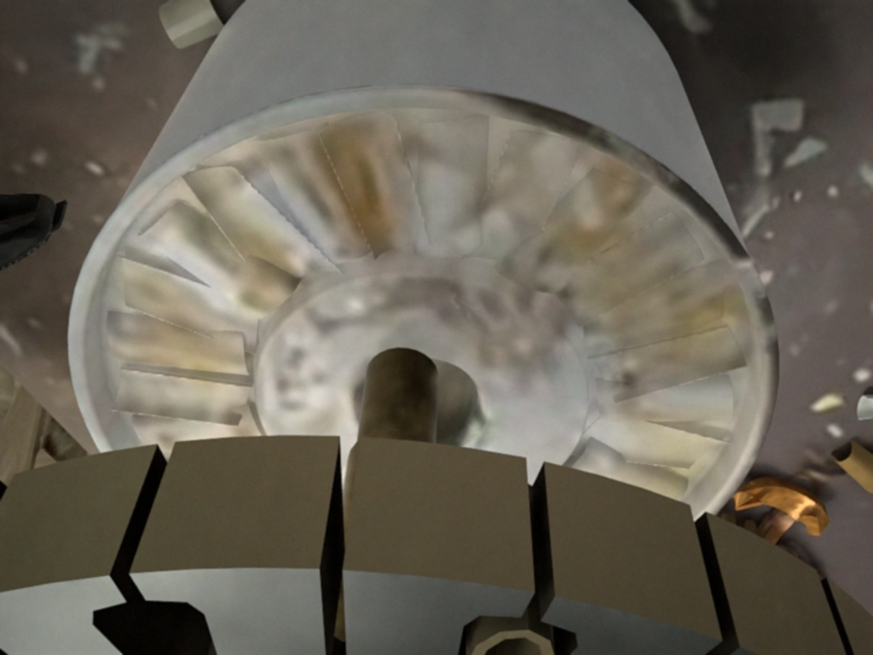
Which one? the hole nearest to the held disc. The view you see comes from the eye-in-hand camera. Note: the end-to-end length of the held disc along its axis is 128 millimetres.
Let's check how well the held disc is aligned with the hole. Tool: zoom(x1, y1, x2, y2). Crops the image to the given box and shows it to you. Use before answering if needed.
zoom(220, 190, 630, 600)
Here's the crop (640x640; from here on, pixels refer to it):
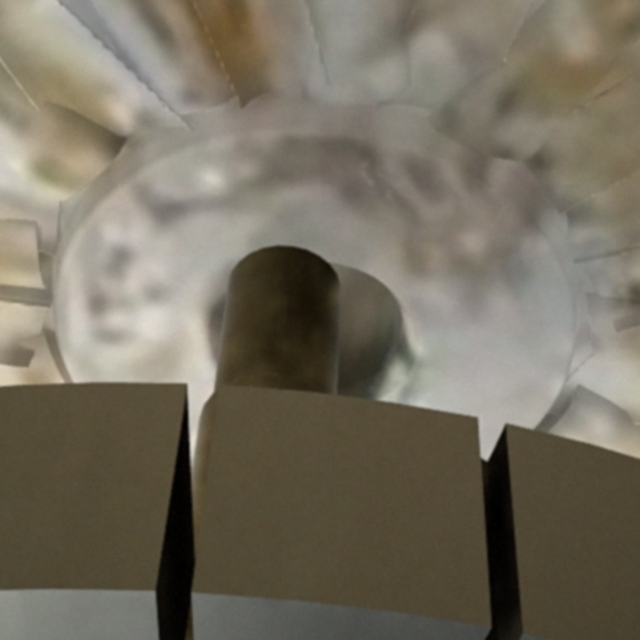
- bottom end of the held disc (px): (284, 287)
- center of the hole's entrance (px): (313, 341)
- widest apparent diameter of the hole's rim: 204 px
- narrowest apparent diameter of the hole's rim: 148 px
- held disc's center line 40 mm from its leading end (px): (260, 566)
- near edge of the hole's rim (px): (321, 263)
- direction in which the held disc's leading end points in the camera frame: [0.03, -0.62, 0.78]
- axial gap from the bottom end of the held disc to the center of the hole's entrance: 0.0033 m
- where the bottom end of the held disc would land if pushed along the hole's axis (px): (286, 268)
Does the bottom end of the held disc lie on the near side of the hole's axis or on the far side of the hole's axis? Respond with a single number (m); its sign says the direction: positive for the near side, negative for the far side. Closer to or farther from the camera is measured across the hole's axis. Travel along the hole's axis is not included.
0.0114
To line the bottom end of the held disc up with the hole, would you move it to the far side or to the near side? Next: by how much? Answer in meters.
far side, 0.0114 m
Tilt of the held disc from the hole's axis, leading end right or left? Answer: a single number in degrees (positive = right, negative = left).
-1
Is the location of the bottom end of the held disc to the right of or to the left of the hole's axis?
left
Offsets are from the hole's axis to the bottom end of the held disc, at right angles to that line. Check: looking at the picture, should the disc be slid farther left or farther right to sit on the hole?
Farther right
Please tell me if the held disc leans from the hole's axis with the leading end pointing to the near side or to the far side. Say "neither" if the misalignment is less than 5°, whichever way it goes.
neither
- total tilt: 1°
